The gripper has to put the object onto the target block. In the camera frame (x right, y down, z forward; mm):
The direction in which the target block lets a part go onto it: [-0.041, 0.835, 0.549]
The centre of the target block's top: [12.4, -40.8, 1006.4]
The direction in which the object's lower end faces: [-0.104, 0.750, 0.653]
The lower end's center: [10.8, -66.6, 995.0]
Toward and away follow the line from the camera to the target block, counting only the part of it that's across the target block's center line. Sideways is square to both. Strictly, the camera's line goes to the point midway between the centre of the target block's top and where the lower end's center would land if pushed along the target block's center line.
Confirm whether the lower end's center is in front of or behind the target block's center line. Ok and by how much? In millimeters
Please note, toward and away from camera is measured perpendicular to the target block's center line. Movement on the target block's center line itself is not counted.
Behind, 5 mm
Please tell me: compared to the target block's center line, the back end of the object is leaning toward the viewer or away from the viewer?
Toward
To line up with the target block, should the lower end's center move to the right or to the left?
Right
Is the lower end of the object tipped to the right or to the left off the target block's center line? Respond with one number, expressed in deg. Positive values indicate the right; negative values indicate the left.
-4
